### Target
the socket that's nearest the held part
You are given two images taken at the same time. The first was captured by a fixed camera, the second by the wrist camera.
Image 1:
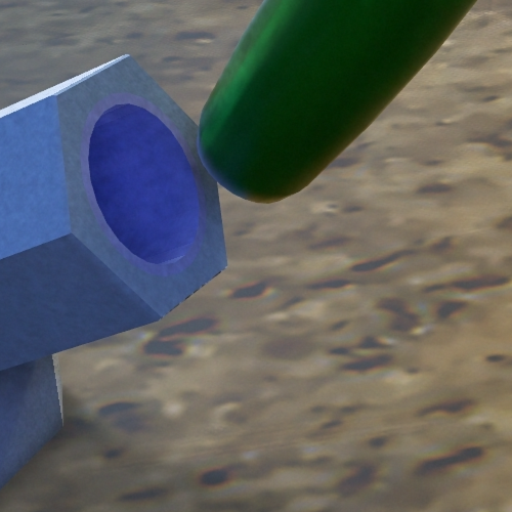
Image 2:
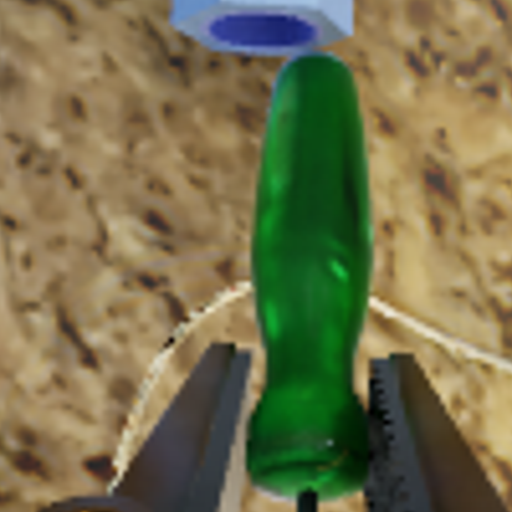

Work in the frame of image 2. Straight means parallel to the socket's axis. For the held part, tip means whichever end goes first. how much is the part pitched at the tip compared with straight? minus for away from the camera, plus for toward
-27°

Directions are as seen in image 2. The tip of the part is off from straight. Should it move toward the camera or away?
toward

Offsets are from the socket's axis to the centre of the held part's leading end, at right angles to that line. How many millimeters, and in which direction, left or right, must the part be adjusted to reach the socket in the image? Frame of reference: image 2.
12 mm, left

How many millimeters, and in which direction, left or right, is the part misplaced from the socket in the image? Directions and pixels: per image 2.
12 mm, right

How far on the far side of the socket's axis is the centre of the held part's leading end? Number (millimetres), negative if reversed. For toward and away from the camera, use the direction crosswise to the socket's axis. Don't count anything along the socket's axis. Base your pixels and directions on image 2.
6

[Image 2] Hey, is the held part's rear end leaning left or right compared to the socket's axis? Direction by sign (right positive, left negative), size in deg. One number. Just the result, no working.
-1

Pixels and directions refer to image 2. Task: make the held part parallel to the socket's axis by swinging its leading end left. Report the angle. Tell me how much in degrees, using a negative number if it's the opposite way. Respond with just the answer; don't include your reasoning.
1
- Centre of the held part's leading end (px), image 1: (239, 169)
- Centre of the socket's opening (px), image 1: (145, 183)
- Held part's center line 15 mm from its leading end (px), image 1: (290, 100)
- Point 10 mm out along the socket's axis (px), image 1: (199, 163)
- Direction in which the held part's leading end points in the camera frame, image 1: [-0.43, 0.59, 0.69]
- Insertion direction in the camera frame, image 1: [-0.73, 0.24, 0.64]
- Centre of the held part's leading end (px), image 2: (315, 70)
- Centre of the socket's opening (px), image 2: (262, 31)
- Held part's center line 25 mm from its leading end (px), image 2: (314, 159)
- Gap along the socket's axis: 7 mm
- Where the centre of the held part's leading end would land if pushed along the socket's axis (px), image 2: (316, 40)
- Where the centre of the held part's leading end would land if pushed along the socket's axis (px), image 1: (201, 182)
